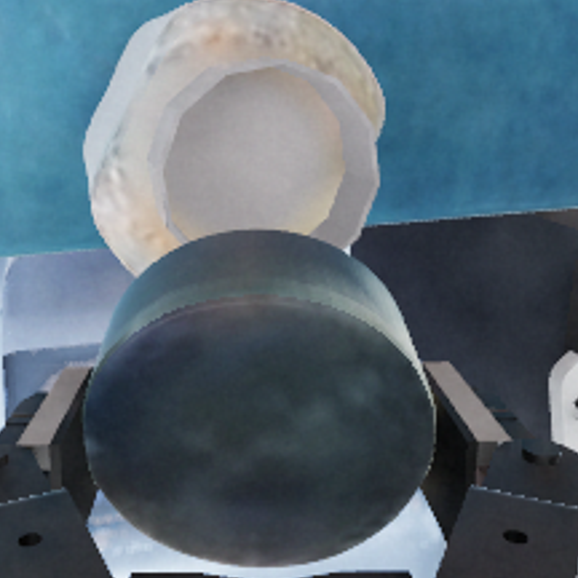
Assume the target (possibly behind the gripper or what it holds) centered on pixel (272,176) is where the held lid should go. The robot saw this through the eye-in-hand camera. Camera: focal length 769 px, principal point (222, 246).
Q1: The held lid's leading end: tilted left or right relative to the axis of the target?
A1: Right

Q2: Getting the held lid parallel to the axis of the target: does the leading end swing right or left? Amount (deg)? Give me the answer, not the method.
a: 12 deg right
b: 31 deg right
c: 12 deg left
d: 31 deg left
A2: c

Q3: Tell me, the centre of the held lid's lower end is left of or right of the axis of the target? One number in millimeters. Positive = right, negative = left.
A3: -13

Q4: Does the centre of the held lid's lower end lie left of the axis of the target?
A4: Yes

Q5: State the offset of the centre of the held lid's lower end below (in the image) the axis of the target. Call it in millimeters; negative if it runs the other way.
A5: 32

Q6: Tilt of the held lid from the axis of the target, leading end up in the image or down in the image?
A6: Up
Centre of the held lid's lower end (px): (256, 365)
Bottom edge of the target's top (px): (270, 286)
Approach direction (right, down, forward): [-0.20, -0.24, 0.95]
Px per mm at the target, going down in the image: 4.2
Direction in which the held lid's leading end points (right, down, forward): [0.02, -0.45, 0.89]
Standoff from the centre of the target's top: 36 mm
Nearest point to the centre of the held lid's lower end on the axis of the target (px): (321, 205)
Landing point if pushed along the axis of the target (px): (220, 308)
